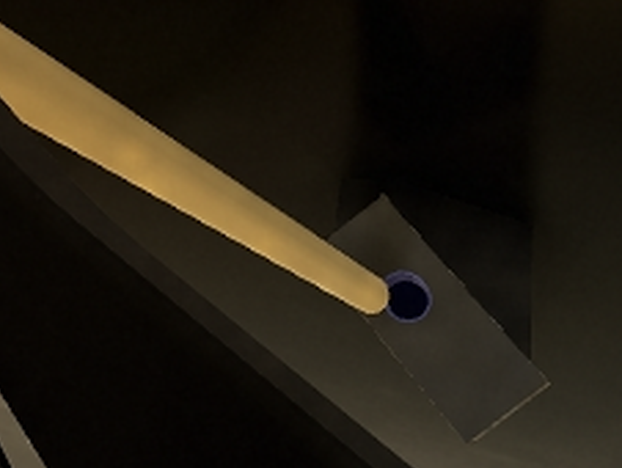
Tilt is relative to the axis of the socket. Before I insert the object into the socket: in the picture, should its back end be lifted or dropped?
Dropped
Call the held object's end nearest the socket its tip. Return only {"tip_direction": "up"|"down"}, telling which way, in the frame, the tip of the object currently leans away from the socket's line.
{"tip_direction": "down"}
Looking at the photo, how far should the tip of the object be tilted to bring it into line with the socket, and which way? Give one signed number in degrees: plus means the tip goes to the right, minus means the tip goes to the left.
-16°
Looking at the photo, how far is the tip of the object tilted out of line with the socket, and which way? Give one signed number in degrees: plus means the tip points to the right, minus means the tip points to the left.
16°
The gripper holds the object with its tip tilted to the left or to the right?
The tip is tilted to the right.
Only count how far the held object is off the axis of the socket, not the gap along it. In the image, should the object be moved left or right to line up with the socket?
Right
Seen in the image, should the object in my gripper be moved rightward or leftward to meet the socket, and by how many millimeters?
Rightward, 4.3 mm
